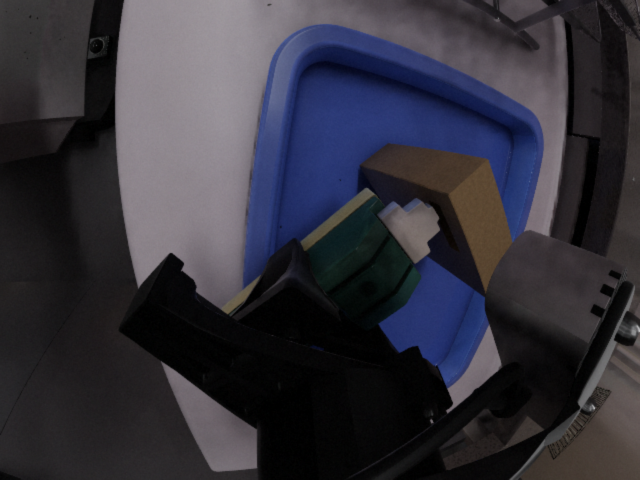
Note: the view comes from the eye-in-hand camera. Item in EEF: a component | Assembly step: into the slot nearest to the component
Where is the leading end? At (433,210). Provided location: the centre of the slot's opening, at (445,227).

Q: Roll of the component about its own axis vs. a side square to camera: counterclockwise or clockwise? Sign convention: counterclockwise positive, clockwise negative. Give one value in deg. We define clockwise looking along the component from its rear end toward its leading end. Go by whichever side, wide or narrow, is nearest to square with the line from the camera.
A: -31

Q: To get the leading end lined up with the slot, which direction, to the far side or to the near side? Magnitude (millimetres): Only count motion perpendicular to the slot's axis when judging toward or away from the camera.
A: Far side, 10.3 mm

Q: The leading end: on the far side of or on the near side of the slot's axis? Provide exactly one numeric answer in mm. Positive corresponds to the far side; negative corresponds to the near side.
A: -10.3

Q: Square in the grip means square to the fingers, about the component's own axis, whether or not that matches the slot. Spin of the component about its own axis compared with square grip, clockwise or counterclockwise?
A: Counterclockwise

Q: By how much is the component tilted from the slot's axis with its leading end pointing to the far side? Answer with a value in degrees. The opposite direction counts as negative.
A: -10

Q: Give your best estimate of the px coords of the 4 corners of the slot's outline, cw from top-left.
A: (428,200), (439,204), (460,253), (450,246)

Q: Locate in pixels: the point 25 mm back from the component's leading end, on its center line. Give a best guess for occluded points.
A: (395,241)

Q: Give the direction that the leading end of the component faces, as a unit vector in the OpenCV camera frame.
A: [0.76, -0.62, -0.17]

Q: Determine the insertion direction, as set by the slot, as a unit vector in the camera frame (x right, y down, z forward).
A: [0.78, -0.63, 0.00]

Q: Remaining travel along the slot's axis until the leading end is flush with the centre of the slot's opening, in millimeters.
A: 2.8 mm

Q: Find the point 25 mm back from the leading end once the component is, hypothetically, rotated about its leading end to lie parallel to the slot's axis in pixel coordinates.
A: (396,241)

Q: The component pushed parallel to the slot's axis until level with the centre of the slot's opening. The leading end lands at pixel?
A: (436,206)
